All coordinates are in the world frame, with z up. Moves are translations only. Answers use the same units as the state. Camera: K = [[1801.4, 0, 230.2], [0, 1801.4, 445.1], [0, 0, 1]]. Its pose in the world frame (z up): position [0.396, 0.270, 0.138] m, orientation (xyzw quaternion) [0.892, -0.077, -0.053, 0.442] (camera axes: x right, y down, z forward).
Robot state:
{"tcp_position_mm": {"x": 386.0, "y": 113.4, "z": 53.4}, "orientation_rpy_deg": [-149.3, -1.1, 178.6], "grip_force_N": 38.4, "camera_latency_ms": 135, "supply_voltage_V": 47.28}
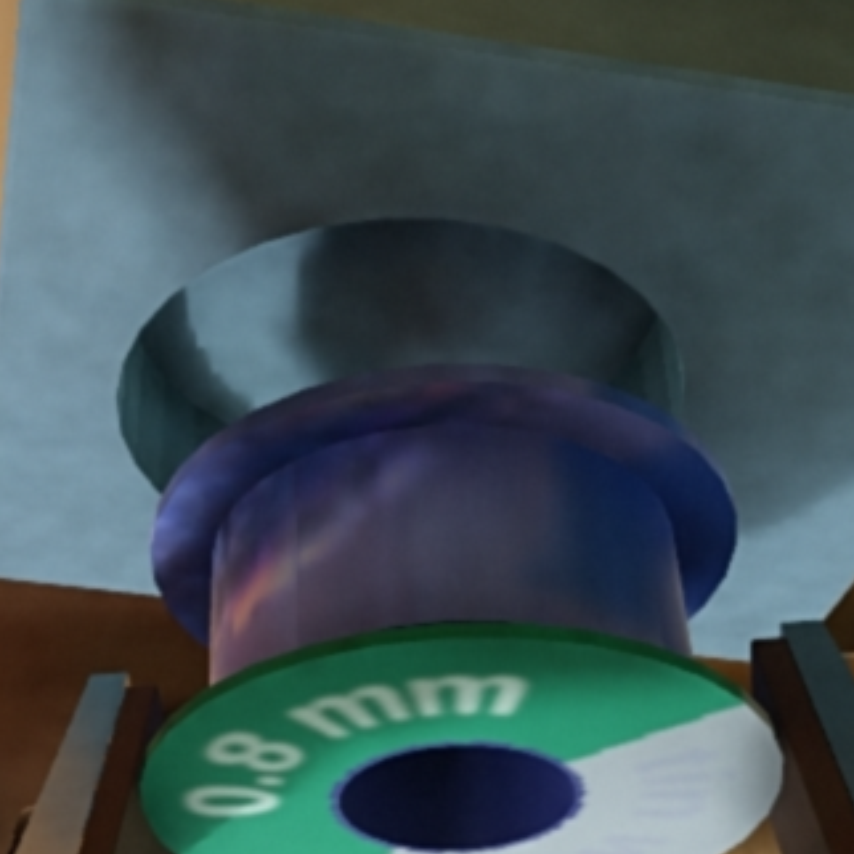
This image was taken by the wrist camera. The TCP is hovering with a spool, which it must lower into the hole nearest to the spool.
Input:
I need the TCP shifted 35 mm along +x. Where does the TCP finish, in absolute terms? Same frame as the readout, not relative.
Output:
{"x": 421.0, "y": 113.4, "z": 53.4}
